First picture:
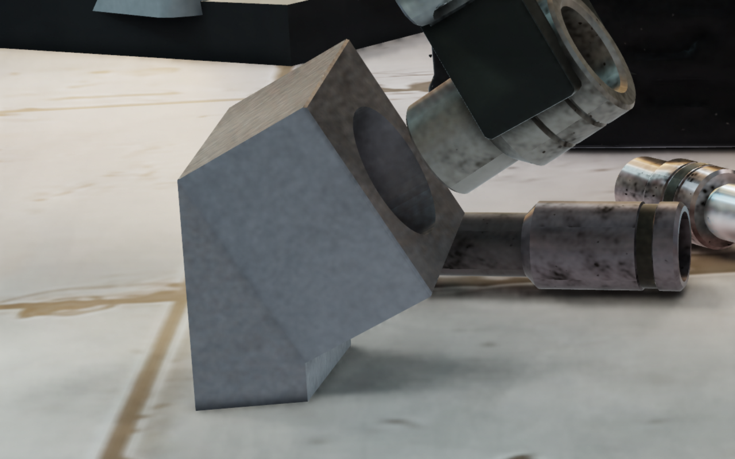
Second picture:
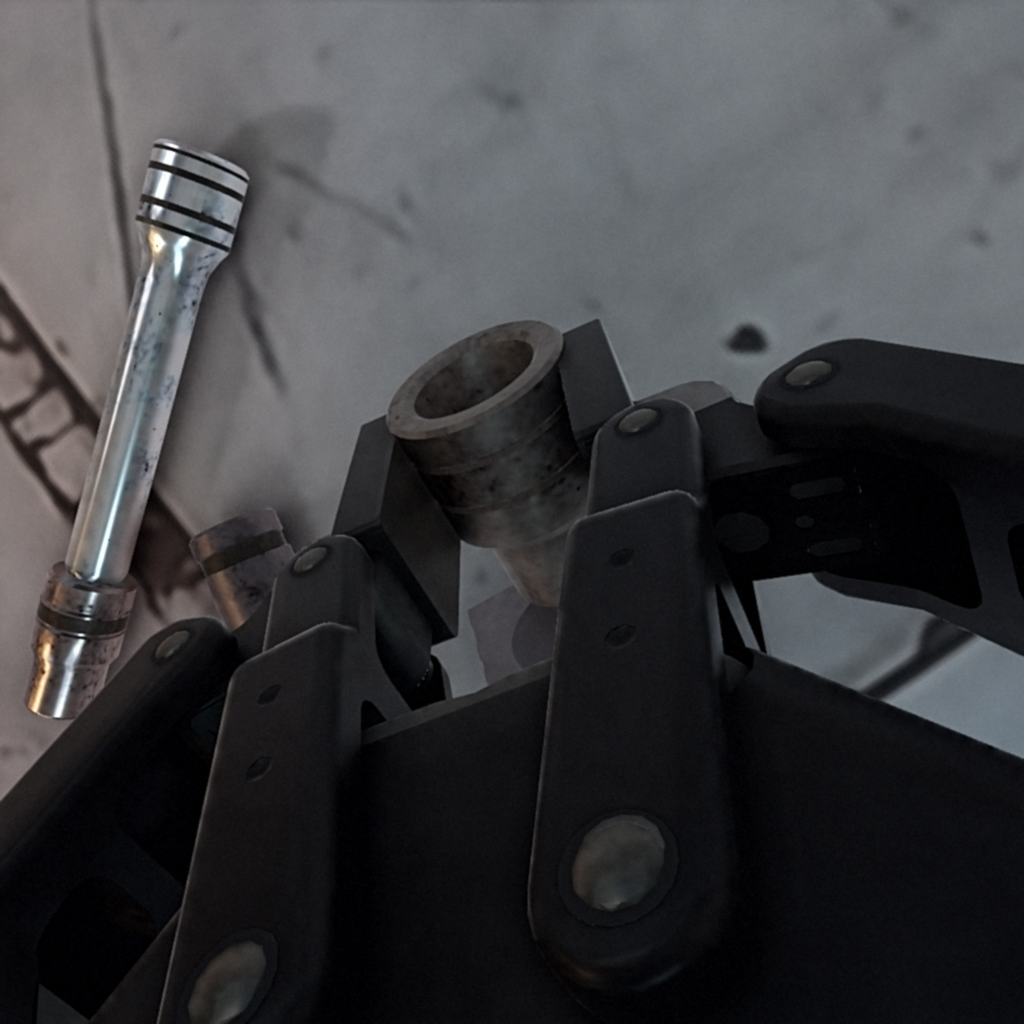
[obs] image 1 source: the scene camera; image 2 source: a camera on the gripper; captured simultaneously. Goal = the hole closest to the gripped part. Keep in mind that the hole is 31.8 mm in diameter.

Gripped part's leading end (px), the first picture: [437, 150]
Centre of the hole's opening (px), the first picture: [394, 170]
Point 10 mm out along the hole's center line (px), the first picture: [432, 149]
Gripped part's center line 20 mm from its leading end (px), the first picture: [509, 102]
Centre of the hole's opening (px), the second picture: [586, 615]
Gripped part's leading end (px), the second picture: [573, 562]
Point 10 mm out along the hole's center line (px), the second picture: [564, 577]
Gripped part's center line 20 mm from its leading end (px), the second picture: [529, 481]
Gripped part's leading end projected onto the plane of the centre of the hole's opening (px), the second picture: [599, 608]
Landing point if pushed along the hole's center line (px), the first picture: [392, 175]
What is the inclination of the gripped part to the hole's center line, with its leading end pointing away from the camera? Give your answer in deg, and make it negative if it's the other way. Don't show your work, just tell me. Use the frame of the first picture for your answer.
1
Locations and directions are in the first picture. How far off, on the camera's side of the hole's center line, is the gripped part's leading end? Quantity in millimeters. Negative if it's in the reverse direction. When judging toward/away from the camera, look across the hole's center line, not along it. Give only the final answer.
2.7
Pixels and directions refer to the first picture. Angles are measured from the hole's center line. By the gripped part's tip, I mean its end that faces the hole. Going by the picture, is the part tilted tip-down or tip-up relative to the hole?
tip-down
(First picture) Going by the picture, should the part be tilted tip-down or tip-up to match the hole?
tip-up
